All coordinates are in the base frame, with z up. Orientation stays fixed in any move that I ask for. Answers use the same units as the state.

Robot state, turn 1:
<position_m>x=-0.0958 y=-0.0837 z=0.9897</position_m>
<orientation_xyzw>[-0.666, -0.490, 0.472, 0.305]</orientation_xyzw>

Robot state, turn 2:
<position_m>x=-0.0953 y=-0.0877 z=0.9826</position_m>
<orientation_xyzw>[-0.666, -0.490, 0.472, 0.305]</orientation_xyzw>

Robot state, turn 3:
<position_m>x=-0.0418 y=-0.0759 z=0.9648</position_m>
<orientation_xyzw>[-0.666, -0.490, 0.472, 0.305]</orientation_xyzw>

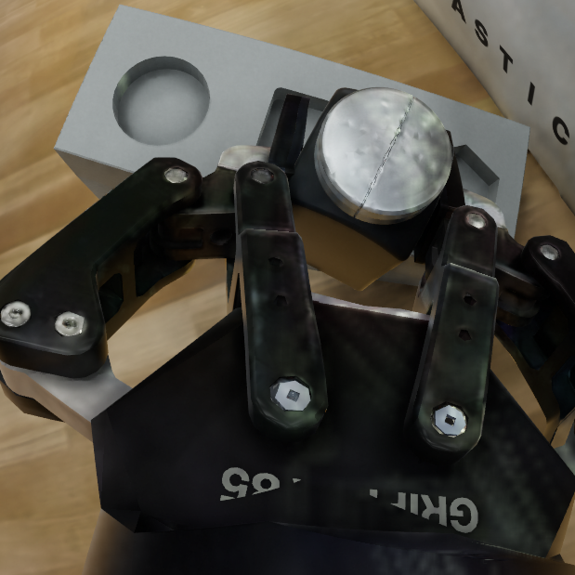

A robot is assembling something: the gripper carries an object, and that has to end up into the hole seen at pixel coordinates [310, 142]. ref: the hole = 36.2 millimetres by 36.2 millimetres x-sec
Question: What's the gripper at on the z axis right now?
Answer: 0.9648
